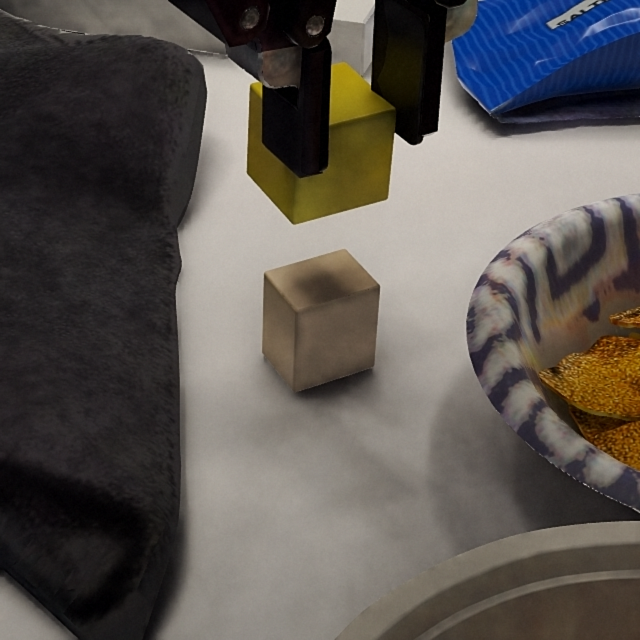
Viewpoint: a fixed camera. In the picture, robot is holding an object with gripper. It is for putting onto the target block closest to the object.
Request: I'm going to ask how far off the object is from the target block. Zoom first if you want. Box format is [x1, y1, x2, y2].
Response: [210, 130, 430, 350]
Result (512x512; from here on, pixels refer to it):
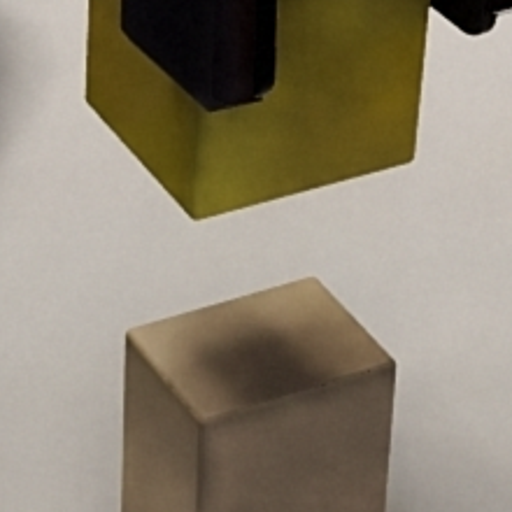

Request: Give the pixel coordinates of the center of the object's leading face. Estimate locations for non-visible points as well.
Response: (248, 133)

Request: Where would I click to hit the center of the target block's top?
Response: (260, 343)

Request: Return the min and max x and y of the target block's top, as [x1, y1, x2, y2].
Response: [120, 271, 402, 420]

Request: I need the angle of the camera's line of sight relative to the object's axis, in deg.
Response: 57.6 deg

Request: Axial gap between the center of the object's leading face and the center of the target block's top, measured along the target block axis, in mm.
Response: 27.8 mm

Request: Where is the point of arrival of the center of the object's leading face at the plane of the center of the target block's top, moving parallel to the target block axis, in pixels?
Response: (246, 327)

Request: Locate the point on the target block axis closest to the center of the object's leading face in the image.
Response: (263, 149)

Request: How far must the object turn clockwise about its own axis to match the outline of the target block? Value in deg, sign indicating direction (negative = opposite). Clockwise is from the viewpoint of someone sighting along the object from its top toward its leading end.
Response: +0.2

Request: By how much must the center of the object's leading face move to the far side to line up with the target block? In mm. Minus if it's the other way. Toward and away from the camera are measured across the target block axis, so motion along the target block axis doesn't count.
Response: -3.5

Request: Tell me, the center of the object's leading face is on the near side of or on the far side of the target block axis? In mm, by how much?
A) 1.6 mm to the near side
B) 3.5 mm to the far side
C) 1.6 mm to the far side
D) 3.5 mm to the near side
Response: B

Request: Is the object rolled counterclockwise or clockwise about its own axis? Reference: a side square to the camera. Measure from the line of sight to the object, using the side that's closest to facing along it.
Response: counterclockwise

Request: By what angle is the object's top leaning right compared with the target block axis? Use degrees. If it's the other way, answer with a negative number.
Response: +1.0

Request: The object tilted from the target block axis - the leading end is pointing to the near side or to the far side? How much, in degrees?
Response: far side, 0.8 deg

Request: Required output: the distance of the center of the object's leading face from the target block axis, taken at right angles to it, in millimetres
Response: 3.9 mm
